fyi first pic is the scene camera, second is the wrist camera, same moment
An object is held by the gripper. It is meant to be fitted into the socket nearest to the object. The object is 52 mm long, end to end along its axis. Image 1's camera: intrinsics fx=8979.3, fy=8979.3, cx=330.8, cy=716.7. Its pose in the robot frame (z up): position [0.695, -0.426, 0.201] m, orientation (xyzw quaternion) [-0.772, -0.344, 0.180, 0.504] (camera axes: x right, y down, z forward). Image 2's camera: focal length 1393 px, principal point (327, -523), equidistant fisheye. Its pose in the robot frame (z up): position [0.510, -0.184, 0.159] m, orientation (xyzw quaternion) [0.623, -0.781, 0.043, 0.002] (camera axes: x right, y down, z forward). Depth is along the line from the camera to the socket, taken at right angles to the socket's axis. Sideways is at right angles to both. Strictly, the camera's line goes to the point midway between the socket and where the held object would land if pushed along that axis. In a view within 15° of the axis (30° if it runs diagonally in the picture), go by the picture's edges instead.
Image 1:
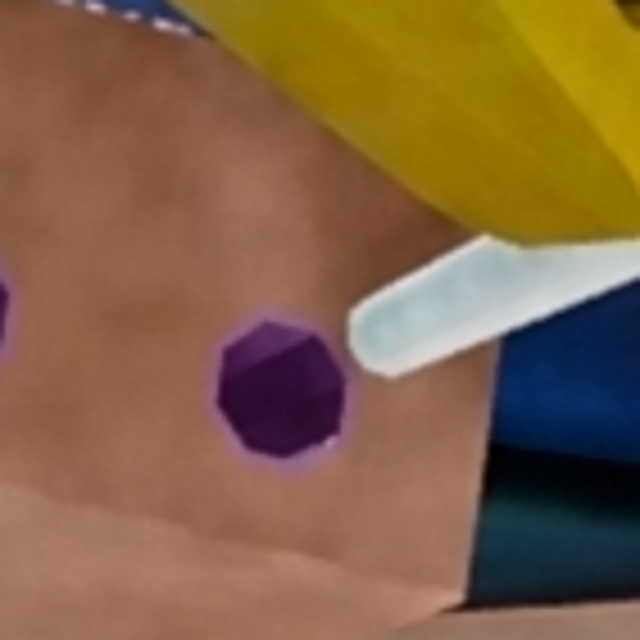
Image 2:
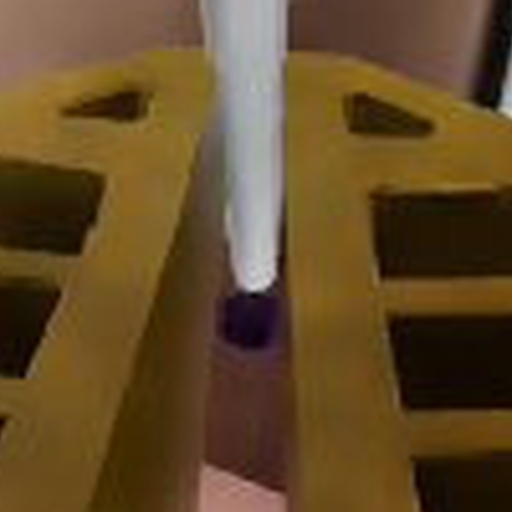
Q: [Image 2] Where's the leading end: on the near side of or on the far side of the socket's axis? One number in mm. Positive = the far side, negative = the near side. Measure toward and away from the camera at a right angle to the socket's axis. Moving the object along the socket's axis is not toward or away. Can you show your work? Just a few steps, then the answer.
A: Image 2: leading end at (255, 277), socket at (251, 319)
Image 1: leading end at (374, 340), socket at (281, 391)
Let g be the gap along the axis, d the offset away from image 2's camera, and s the offset to the right in image 2
s ≈ -0.4 mm
In image 2 it looks 3.7 mm out along the axis: 0.43 g + 0.9 d = 3.7
In image 1 it looks 4.5 mm out along the axis: 0.43 g - 0.37 d - 0.82 s = 4.5
Solving: g = 9.4 mm, d = -0.4 mm
Final answer: -0.4
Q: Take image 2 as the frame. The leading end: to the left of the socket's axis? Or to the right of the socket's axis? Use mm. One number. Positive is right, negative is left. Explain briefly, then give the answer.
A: Leading end at (255, 277), socket at (251, 319)
Gap along the axis ≈ 9.3 mm
Pushed straight in, it lands at (246, 322)
Its miss has a component of 4.1 px left
Scale that way ≈ 11.4 px/mm
Offset = 4.1 / 11.4 = 0.4 mm
Final answer: -0.4
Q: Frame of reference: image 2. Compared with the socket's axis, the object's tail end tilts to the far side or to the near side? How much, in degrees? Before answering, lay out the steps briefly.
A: Leading end at (255, 277)
30 mm back along its center line: (247, 86)
If it were straight, that would be at (291, 80)
The difference has a component of 11.7 px to the near side
At about 11.91 px/mm, that's 11.7 / 11.91 = 1.0 mm
Its tail end leans asin(1.0 / 30) = 2° that way, so its leading end points to the far side
Final answer: Near side, 2°
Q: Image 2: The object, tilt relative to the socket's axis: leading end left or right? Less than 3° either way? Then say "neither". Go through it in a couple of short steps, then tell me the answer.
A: Leading end at (255, 277)
30 mm back along its center line: (247, 86)
If it were straight, that would be at (291, 80)
The difference has a component of 41.6 px left
At about 15.03 px/mm, that's 41.6 / 15.03 = 2.8 mm
Its tail end leans asin(2.8 / 30) = 5° that way, so its leading end points right
Final answer: Right
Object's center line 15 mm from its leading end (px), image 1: (549, 257)
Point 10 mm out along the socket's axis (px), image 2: (261, 271)
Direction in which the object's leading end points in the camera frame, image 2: [-0.02, 0.85, 0.52]
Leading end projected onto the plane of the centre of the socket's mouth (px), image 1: (288, 383)
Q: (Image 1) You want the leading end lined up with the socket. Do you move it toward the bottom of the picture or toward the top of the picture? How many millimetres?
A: Down, 0.2 mm
